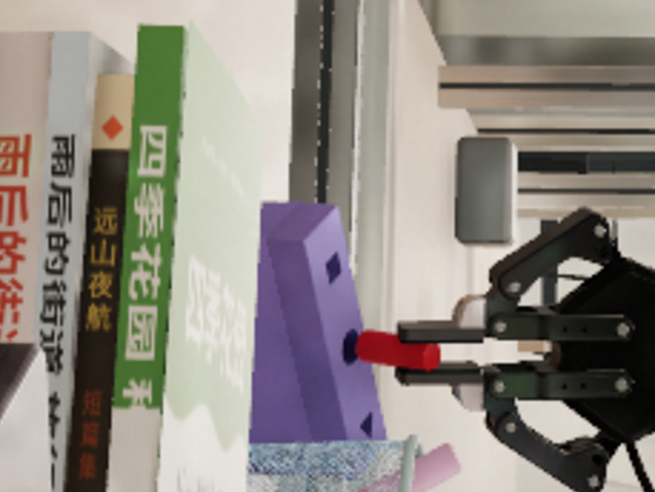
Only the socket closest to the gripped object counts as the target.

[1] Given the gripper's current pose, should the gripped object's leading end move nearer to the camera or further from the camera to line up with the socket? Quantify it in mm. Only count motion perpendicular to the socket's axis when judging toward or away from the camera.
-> Can't tell exactly from this view: somewhere between 7.0 mm nearer and 5.0 mm further. I'd look again from closer, or from another side.
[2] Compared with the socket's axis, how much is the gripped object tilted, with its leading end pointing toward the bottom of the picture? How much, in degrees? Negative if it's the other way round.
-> -1
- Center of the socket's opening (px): (351, 347)
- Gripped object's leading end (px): (363, 345)
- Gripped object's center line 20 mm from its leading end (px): (398, 350)
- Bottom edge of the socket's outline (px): (348, 365)
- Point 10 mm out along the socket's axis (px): (369, 349)
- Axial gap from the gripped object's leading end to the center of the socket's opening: 5.6 mm
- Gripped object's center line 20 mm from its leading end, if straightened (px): (401, 350)
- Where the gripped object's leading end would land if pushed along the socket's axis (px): (353, 344)
